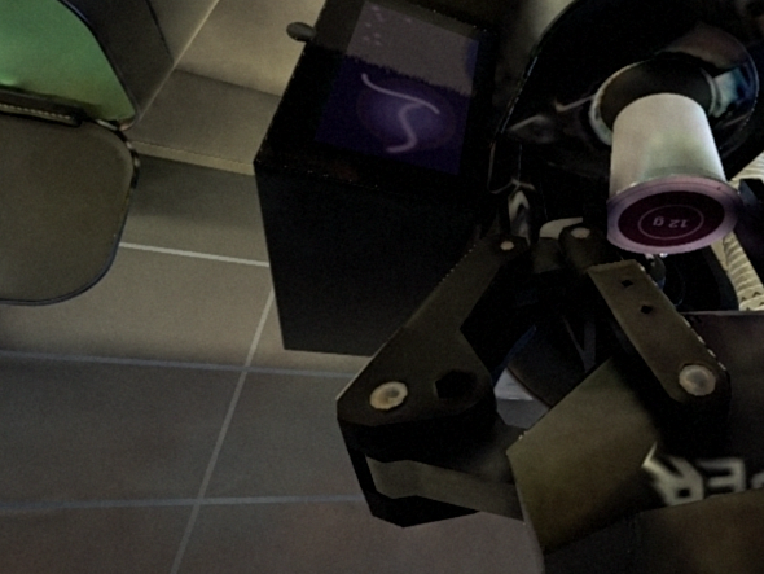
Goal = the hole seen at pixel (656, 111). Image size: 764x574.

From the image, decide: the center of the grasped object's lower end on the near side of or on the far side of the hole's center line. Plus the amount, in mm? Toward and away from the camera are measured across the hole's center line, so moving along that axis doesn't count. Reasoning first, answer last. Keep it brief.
Leading end at (659, 127), hole at (656, 111)
Gap along the axis ≈ 14.4 mm
Pushed straight in, it lands at (655, 101)
Its miss has a component of 10.1 px to the near side
Scale that way ≈ 1.73 px/mm
Offset = 10.1 / 1.73 = 5.8 mm
So: Near side, 5.8 mm
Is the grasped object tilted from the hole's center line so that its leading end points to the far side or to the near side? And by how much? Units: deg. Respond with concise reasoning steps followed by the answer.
Leading end at (659, 127)
30 mm back along its center line: (666, 188)
If it were straight, that would be at (667, 187)
The difference has a component of 0.3 px to the far side
At about 1.59 px/mm, that's 0.3 / 1.59 = 0.2 mm
Its rear end leans asin(0.2 / 30) = 0° that way
So: 0°
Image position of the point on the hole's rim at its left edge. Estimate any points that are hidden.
(593, 122)
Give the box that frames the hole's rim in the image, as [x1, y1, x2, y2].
[592, 59, 720, 153]
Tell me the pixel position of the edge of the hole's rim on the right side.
(721, 100)
